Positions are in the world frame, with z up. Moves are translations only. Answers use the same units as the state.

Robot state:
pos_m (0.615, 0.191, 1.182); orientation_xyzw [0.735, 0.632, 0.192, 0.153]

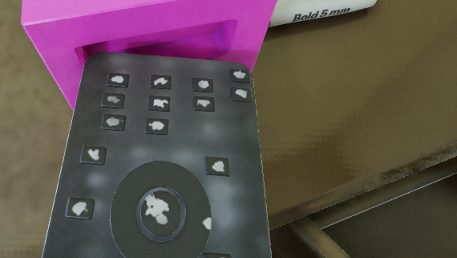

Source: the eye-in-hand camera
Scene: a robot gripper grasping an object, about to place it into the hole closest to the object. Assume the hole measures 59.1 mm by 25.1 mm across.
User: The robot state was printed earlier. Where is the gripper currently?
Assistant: (0.615, 0.191, 1.182)
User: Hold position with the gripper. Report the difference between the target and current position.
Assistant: (0.000, 0.000, 0.000)
